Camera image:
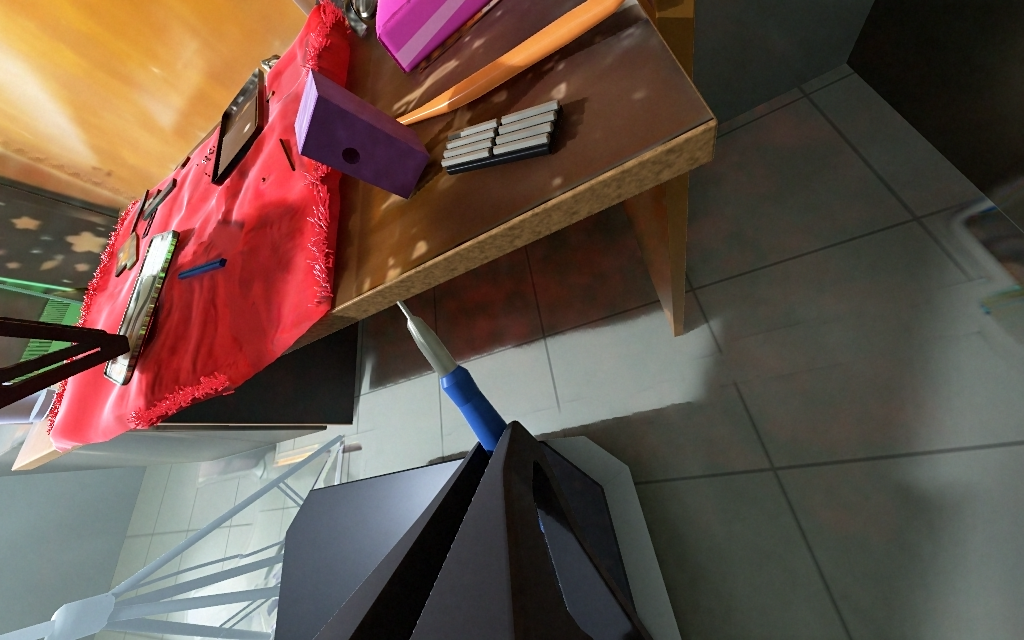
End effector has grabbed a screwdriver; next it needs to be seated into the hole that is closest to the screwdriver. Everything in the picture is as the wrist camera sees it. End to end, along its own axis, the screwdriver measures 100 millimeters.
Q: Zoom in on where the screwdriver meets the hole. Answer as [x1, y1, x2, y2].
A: [230, 30, 580, 380]
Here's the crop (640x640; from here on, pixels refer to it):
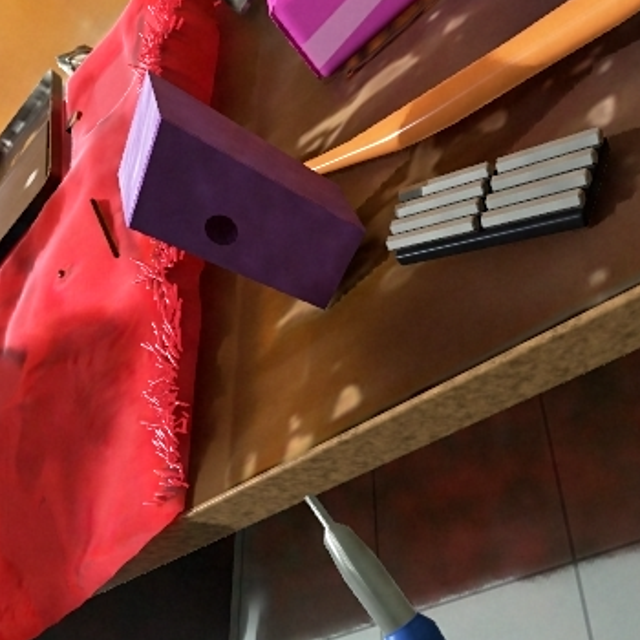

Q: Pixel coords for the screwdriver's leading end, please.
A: (308, 495)

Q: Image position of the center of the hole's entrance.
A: (221, 230)

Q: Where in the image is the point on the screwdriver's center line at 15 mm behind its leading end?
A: (360, 567)

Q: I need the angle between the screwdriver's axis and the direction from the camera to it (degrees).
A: 83

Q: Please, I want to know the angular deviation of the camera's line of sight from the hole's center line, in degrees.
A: 25

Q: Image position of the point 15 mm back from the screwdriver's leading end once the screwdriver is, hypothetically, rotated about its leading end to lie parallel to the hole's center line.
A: (331, 565)

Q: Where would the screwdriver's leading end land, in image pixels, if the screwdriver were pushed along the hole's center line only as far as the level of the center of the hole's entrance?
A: (219, 229)

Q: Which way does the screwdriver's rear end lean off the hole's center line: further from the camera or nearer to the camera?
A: further

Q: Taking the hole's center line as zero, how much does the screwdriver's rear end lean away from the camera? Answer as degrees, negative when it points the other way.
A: 34

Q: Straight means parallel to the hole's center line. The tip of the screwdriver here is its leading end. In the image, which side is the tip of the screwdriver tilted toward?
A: Left

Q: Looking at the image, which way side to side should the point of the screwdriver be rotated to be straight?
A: Right
